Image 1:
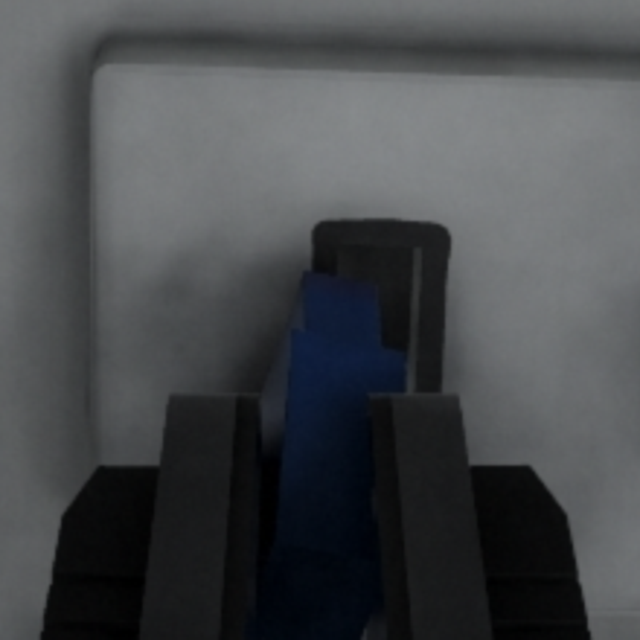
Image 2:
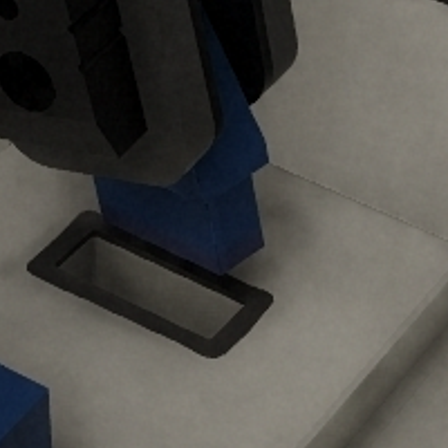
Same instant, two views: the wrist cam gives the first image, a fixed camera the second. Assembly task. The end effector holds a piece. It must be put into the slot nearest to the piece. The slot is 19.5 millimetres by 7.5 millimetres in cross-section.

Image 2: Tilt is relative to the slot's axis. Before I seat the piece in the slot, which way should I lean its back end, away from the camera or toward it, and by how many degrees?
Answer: Toward the camera, by 7 degrees.
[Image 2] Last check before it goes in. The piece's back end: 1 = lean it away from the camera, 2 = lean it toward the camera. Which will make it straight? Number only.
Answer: 2
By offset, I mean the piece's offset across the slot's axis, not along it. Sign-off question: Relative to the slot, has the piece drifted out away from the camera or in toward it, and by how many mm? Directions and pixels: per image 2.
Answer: Out away from the camera, 4.7 mm
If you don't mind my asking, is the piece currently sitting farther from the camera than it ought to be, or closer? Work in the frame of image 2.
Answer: farther
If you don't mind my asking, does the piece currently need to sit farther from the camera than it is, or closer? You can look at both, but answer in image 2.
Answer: closer
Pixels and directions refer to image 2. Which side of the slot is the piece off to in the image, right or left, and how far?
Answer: Right, 3.0 mm
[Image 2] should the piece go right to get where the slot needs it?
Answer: no
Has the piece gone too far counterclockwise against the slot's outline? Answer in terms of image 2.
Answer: No
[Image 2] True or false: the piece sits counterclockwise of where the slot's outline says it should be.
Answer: False.
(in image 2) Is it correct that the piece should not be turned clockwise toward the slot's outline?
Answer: Yes
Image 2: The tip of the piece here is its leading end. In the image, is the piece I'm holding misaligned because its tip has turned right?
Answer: Yes
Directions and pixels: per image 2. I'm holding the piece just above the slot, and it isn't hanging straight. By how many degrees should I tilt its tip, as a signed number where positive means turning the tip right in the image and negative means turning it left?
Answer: -12°
